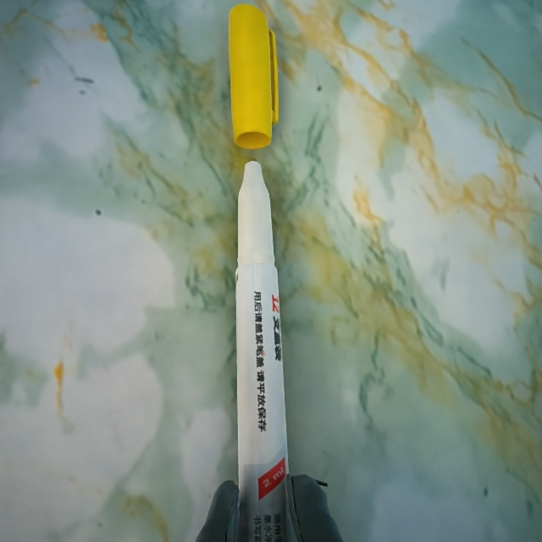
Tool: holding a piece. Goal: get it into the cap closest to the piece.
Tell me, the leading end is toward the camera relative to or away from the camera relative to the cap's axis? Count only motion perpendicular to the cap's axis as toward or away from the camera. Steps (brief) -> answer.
Leading end at (252, 157), cap at (252, 140)
Gap along the axis ≈ 8.5 mm
Pushed straight in, it lands at (251, 129)
Its miss has a component of 11.5 px toward the camera
Scale that way ≈ 1.87 px/mm
Offset = 11.5 / 1.87 = 6.1 mm
Final answer: toward

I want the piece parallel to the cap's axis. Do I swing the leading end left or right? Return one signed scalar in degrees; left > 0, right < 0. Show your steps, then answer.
Leading end at (252, 157)
50 mm back along its center line: (258, 340)
If it were straight, that would be at (259, 345)
The difference has a component of 0.3 px left
At about 4.25 px/mm, that's 0.3 / 4.25 = 0.1 mm
Its rear end leans asin(0.1 / 50) = 0° that way
Final answer: 0

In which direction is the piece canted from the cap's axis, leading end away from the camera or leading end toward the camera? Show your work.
If it were straight, the piece would be seen about 62° from end-on
It's seen about 54° from end-on
Its rear end leans 62 - 54 = 8° toward the camera, so its leading end points away from the camera
Final answer: away

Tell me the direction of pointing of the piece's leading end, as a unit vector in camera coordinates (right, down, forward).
[-0.04, -0.92, 0.38]
